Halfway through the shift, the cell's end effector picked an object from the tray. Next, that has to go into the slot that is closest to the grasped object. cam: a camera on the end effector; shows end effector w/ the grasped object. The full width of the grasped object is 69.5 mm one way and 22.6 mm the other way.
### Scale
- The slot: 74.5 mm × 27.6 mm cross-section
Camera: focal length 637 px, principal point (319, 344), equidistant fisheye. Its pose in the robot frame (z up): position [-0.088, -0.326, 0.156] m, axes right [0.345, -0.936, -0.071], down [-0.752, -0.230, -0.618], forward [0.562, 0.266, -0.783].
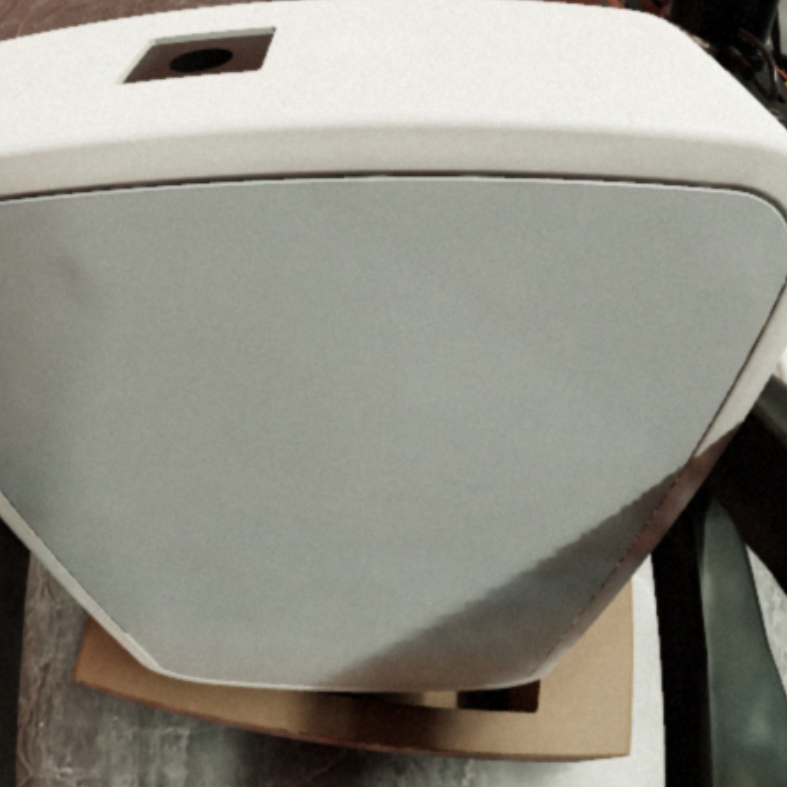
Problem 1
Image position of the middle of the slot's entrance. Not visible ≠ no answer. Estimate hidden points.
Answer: (348, 625)

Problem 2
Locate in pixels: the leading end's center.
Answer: (346, 636)

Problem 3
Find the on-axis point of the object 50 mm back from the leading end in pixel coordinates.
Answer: (333, 500)

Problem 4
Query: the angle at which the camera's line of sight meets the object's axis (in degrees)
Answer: 18°

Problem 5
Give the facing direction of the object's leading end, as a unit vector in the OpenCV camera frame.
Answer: [0.07, 0.70, 0.71]

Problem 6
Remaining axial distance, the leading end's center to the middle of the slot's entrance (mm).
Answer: Hard to tell from nearly end-on: about 0 to 12 mm. A look from the side would settle it.

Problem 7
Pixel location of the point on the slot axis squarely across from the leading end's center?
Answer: (348, 622)

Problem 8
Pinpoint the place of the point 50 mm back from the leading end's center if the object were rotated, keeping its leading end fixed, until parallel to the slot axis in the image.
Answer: (332, 544)

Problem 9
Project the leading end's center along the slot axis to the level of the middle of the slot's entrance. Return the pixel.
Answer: (347, 639)

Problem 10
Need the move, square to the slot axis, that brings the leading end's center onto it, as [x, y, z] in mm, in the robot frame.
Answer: [2.6, 0.6, 0.0]

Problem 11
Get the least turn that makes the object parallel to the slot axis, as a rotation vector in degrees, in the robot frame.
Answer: [2, -6, 0]

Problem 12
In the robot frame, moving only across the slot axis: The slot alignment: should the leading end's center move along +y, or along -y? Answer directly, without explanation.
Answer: +y

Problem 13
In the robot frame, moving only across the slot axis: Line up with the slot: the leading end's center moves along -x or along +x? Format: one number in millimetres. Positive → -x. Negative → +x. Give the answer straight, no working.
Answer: -2.6

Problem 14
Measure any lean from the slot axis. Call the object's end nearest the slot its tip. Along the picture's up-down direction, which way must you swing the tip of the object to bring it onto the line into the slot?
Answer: Upward

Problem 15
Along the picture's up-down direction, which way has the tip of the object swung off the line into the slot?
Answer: Downward

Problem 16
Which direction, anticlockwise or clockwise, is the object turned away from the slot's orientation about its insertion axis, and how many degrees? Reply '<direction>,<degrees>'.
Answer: anticlockwise,7

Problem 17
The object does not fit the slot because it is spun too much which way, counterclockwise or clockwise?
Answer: counterclockwise

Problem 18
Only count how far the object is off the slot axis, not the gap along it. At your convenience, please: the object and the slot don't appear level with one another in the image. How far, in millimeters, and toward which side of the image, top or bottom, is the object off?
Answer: Toward the bottom, 2.7 mm

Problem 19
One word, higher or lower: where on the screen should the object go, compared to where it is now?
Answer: higher

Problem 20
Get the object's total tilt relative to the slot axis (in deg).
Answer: 6°
